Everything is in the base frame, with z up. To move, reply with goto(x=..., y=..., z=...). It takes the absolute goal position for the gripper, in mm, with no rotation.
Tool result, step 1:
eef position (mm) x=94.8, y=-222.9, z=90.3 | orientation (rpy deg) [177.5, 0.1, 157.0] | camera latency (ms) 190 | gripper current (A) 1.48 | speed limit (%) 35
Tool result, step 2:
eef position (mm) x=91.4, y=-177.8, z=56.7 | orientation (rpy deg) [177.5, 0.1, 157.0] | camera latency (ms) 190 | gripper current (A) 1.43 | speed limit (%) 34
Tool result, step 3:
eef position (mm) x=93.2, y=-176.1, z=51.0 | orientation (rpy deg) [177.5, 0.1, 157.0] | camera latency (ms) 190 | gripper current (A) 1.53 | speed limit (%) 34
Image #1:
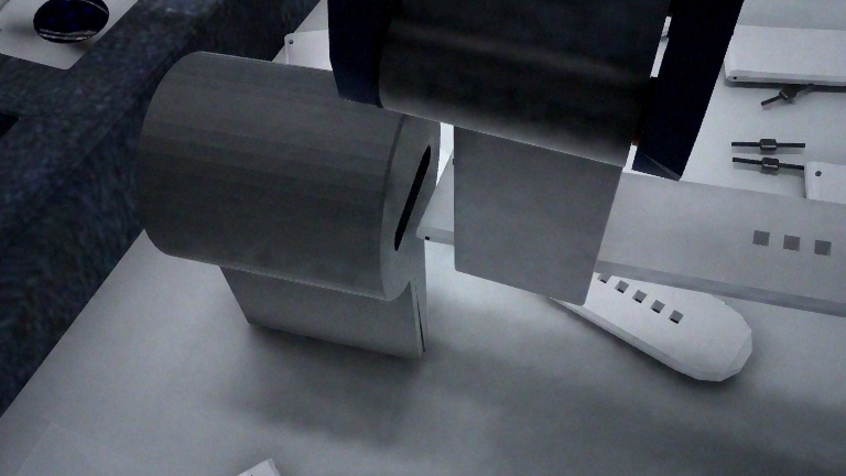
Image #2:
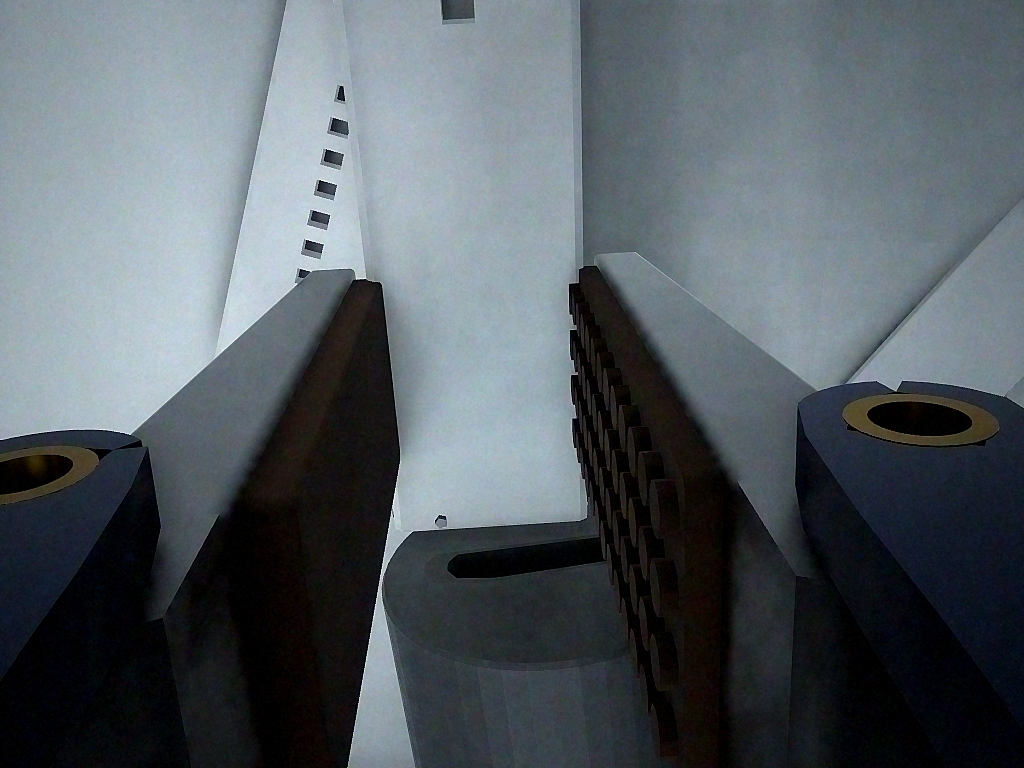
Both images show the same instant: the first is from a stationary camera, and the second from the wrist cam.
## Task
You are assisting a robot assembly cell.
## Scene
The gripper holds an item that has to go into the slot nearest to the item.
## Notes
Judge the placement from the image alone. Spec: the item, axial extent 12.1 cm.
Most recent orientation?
[177.5, 0.1, 157.0]
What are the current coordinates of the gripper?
x=93.2, y=-176.1, z=51.0
